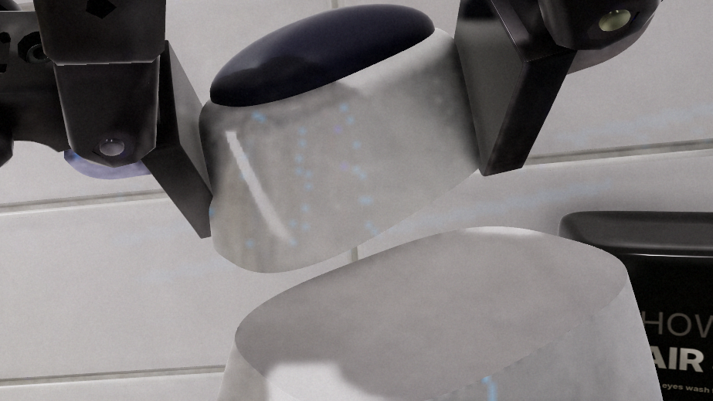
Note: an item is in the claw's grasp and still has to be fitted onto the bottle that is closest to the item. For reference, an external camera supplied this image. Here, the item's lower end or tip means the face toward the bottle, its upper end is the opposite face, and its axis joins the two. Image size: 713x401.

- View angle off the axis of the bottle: 63°
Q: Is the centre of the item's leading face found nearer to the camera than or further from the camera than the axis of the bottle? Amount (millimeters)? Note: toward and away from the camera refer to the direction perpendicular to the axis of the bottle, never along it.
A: Further, 29.4 mm
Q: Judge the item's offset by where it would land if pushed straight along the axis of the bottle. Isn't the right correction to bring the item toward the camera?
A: Yes
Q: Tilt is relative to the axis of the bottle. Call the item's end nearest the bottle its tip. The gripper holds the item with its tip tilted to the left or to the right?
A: The tip is tilted to the right.
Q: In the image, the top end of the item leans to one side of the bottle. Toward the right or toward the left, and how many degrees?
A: Toward the left, 7°
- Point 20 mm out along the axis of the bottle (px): (429, 157)
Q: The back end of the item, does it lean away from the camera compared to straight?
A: No
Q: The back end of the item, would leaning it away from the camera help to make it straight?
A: Yes
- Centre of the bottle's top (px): (436, 294)
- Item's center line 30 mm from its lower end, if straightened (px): (341, 35)
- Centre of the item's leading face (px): (354, 189)
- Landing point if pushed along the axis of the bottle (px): (356, 222)
